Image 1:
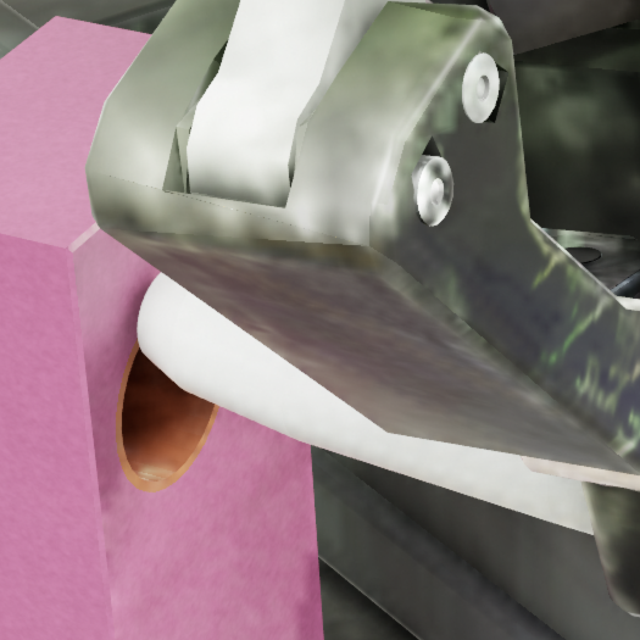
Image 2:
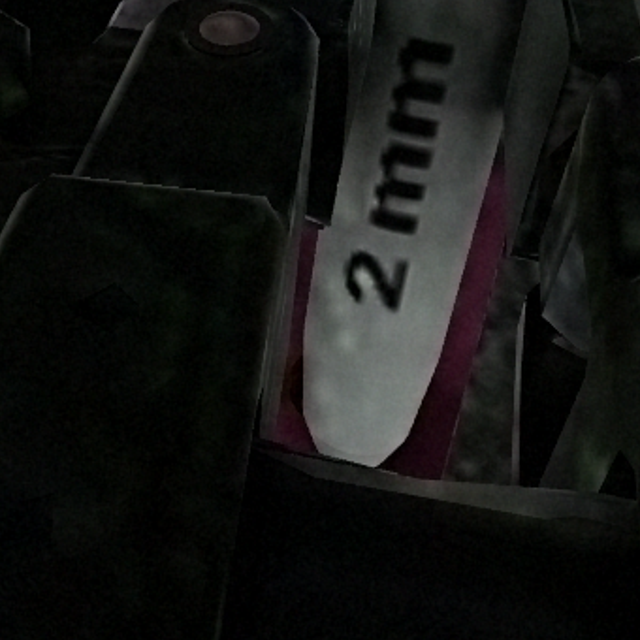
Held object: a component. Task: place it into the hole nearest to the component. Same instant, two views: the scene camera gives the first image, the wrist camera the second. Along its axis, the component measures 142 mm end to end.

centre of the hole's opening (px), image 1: [172, 390]
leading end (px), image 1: [159, 310]
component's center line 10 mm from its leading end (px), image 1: [239, 333]
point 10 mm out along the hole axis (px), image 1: [250, 409]
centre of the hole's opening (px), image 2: [355, 389]
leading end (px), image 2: [350, 445]
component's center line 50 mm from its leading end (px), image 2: [406, 146]
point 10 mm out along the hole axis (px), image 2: [363, 342]
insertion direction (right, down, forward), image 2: [-0.11, 0.85, 0.52]
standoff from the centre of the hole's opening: 1.0 mm
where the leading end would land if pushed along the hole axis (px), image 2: [349, 450]
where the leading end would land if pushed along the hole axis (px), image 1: [151, 308]
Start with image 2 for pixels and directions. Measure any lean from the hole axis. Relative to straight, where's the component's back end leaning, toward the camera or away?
It's leaning away from the camera.
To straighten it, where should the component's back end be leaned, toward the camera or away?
It should be leaned toward the camera.
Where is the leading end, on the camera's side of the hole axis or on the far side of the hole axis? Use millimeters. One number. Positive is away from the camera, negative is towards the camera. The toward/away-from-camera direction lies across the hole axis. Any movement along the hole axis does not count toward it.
-12.3
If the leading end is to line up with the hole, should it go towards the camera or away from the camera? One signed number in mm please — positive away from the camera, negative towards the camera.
12.3
